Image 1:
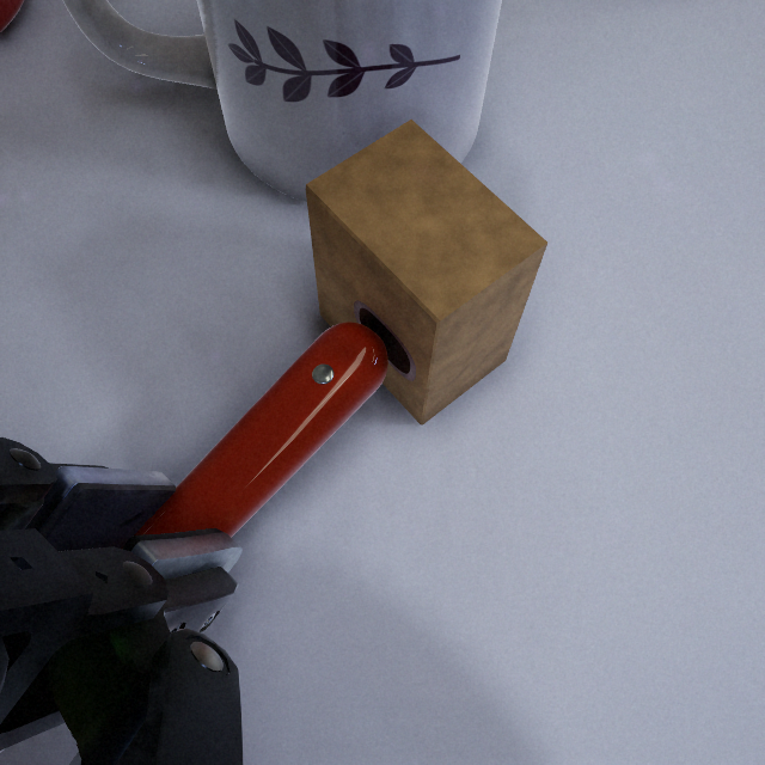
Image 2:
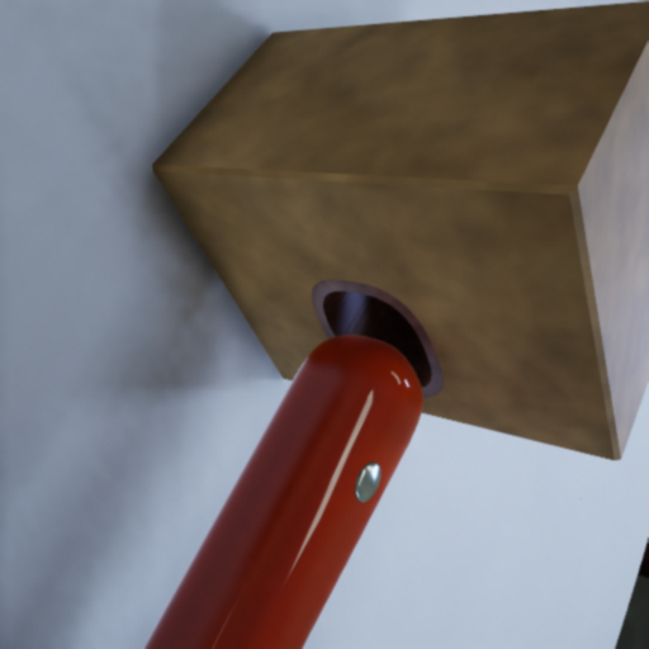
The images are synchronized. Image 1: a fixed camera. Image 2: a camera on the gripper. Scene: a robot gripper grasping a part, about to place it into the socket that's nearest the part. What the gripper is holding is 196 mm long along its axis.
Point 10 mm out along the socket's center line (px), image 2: (341, 401)
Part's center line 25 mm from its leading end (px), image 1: (301, 411)
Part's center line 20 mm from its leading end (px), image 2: (310, 488)
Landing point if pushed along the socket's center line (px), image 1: (380, 331)
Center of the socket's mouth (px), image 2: (377, 341)
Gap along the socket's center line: 1.7 mm
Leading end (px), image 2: (387, 348)
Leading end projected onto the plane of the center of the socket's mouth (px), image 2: (392, 338)
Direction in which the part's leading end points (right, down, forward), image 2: [0.48, -0.82, 0.32]
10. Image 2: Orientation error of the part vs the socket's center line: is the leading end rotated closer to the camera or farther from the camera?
Closer
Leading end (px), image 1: (375, 334)
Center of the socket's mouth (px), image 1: (384, 341)
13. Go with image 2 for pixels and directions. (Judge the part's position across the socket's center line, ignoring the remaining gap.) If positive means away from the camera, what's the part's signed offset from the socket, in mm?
-2.8 mm
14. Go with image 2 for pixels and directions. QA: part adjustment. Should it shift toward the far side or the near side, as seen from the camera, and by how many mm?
Far side, 2.8 mm
